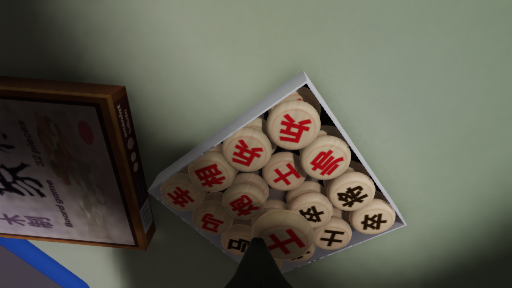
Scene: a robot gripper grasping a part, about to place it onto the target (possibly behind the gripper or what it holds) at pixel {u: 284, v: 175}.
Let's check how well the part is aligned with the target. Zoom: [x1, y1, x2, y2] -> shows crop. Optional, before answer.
[200, 100, 360, 260]
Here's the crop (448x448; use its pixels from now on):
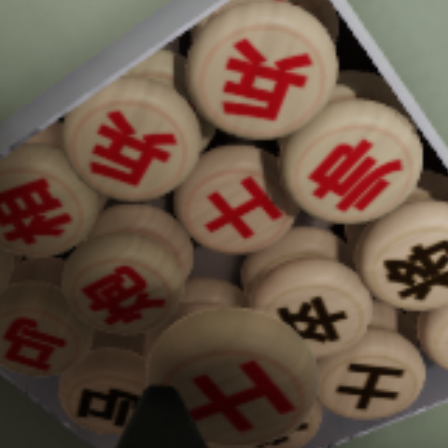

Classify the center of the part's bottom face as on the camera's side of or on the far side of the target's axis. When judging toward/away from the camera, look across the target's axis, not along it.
Camera's side

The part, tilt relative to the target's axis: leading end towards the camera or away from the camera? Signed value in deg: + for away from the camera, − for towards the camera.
1

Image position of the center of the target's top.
(236, 212)

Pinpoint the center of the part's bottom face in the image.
(231, 358)

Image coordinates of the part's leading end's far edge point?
(234, 409)

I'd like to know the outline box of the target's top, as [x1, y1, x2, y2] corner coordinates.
[177, 163, 297, 257]

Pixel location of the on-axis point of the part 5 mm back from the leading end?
(231, 384)

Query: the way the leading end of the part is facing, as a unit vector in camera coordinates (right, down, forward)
[0.08, -0.51, 0.86]

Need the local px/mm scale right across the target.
4.8

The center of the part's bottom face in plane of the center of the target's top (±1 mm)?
No

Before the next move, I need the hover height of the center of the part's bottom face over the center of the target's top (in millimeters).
39.6 mm

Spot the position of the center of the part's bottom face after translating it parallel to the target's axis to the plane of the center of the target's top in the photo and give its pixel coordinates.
(225, 206)
